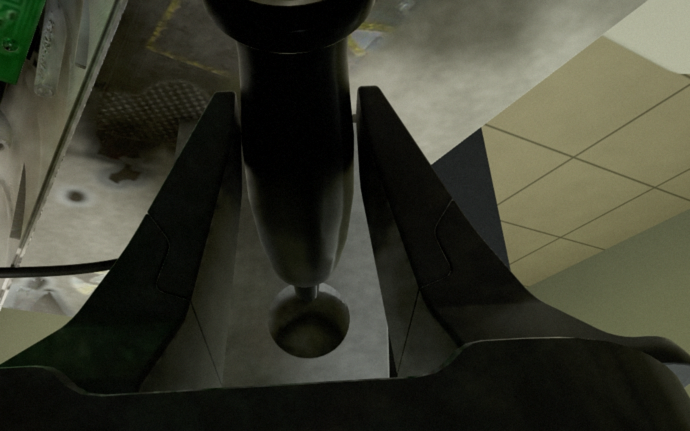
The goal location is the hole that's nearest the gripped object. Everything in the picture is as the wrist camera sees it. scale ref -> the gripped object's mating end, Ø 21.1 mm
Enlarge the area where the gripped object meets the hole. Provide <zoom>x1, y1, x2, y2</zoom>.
<zoom>180, 180, 420, 420</zoom>
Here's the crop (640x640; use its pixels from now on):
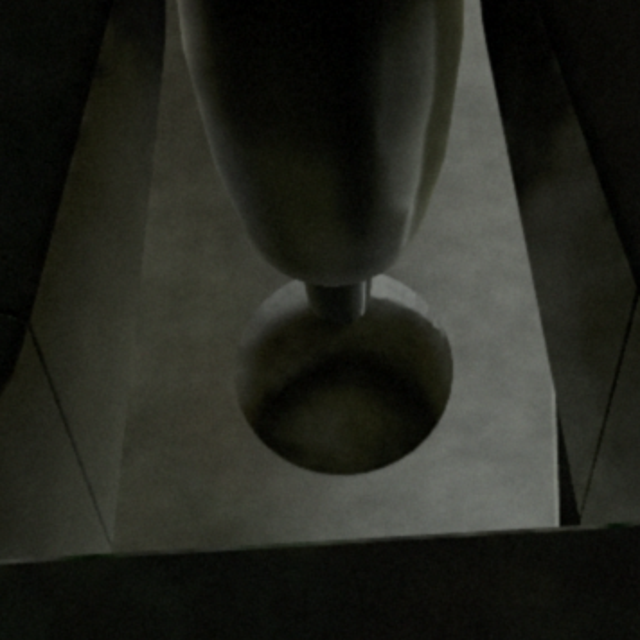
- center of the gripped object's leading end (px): [339, 295]
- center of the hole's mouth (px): [343, 368]
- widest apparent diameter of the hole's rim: 219 px
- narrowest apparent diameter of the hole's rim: 206 px
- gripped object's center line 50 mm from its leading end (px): [327, 88]
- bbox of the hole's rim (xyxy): [235, 268, 453, 475]
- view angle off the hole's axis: 20 degrees
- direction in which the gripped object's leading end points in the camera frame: [-0.03, 0.47, 0.88]
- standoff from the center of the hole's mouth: 18.6 mm
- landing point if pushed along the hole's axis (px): [341, 352]
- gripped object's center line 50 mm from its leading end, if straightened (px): [331, 87]
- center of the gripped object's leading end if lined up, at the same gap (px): [342, 312]
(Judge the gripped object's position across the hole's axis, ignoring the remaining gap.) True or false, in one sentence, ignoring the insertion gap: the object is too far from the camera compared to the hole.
True, it is too far from the camera.
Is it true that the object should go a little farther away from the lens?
No
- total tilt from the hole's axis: 0 degrees
